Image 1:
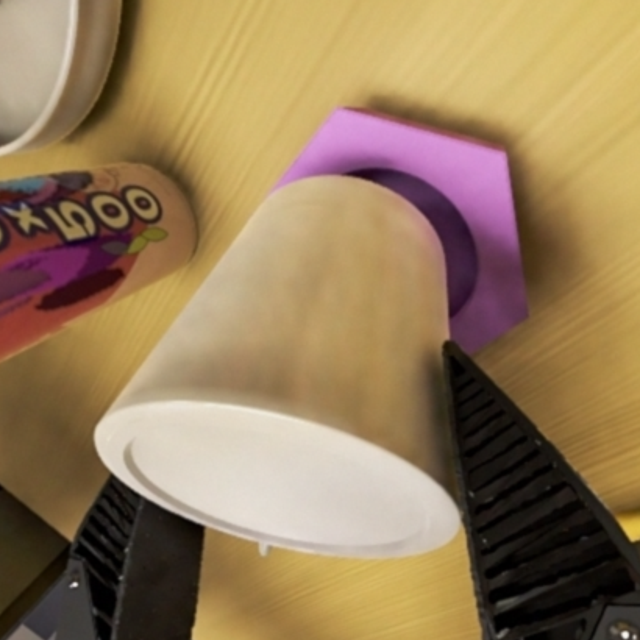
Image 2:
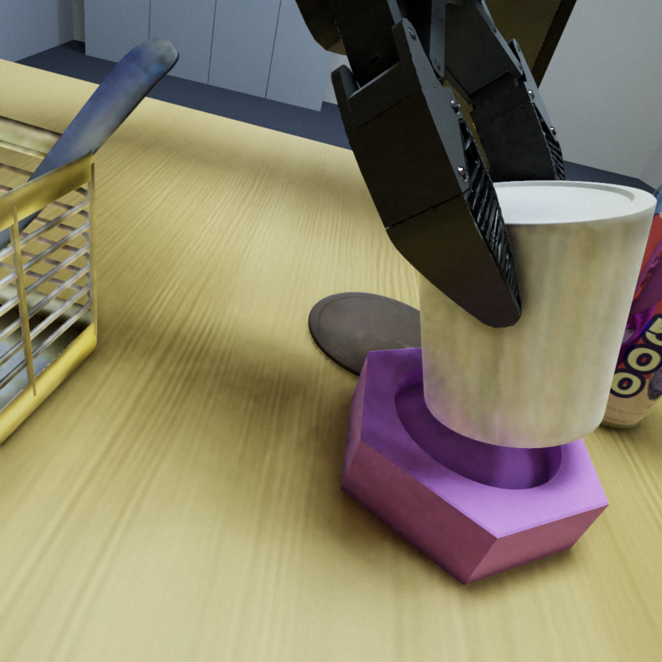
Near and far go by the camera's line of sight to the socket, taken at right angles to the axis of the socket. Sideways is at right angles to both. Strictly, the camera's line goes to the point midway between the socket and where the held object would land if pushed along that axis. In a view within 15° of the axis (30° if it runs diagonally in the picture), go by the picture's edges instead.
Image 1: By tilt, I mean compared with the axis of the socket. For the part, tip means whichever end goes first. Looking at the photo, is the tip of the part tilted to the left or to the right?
To the left.

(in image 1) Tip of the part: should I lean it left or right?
Right.

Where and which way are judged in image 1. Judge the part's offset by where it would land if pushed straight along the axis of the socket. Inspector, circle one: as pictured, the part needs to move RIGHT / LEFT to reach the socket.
Right

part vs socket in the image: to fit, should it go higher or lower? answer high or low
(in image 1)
low

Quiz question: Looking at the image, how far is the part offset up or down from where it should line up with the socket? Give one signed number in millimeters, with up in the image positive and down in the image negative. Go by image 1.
+5 mm

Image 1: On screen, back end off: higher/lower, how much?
Lower, 20°

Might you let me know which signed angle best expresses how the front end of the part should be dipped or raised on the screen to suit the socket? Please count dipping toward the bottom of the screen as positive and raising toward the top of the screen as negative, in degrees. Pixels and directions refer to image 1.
+20°
